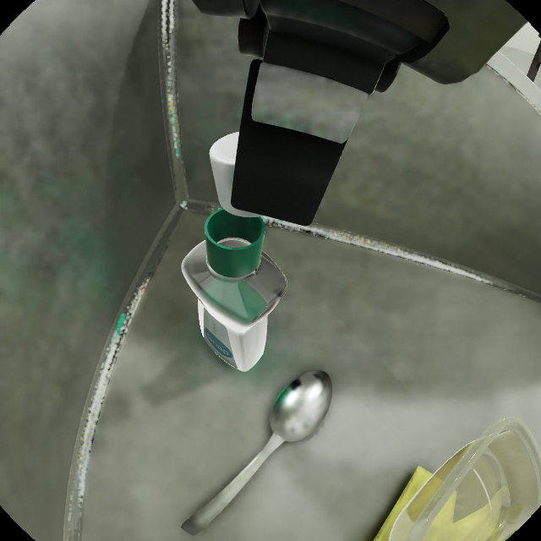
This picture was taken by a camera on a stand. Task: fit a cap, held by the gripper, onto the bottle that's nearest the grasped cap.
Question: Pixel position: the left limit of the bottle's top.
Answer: (204, 224)
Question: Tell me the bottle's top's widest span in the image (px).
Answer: 61
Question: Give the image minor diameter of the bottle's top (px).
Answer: 43
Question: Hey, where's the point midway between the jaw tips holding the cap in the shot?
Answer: (274, 180)
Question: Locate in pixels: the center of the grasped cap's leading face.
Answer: (254, 193)
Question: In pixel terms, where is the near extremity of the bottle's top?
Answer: (232, 250)
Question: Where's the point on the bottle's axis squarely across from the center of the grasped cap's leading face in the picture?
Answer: (235, 206)
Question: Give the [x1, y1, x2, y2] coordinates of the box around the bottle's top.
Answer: [204, 206, 265, 249]
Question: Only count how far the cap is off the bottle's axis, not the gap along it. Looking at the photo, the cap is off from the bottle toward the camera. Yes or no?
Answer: No
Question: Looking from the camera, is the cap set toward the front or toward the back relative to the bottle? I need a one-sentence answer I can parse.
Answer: It is set toward the back.
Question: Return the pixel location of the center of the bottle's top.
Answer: (235, 226)
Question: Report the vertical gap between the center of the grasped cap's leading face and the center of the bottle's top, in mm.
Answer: 8
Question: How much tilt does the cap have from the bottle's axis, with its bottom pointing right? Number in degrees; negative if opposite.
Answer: +10
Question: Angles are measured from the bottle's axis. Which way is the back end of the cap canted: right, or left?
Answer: It's canted left.
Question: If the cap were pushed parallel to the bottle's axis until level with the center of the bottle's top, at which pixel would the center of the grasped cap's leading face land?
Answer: (251, 212)
